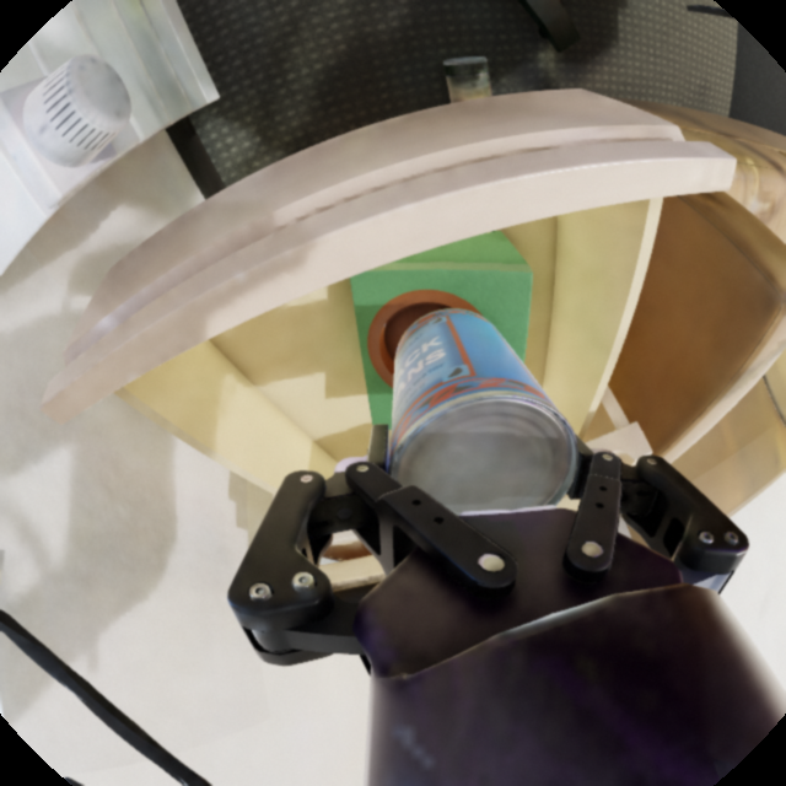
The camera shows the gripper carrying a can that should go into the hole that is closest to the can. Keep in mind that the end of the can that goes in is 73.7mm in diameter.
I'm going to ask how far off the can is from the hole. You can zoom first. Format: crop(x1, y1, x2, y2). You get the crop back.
crop(330, 240, 640, 550)
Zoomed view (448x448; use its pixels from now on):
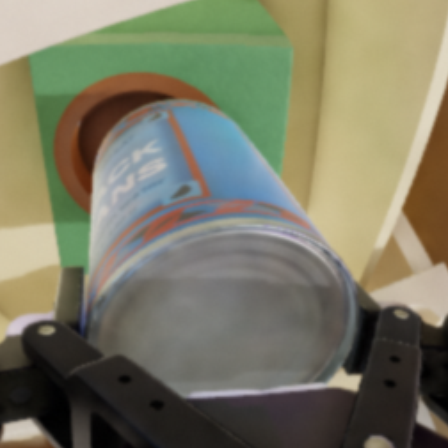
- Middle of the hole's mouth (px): (144, 160)
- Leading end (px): (175, 177)
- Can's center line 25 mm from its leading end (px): (182, 202)
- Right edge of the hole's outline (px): (218, 173)
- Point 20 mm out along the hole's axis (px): (139, 181)
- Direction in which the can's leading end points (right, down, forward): [0.02, -0.47, 0.88]
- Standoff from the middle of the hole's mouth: 22.5 mm
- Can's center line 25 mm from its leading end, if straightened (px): (171, 209)
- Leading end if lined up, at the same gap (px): (138, 184)
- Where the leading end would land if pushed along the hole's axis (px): (177, 154)

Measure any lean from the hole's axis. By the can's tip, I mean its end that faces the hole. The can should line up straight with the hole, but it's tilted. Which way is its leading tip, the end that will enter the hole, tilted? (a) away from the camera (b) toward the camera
a

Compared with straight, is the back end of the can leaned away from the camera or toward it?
Toward the camera

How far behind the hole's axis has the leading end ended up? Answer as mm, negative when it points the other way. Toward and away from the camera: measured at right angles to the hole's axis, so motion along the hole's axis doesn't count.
-6.7

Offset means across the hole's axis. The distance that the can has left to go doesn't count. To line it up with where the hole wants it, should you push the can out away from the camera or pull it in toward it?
Push out

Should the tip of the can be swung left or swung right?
It should be swung right.

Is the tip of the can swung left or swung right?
It's swung left.
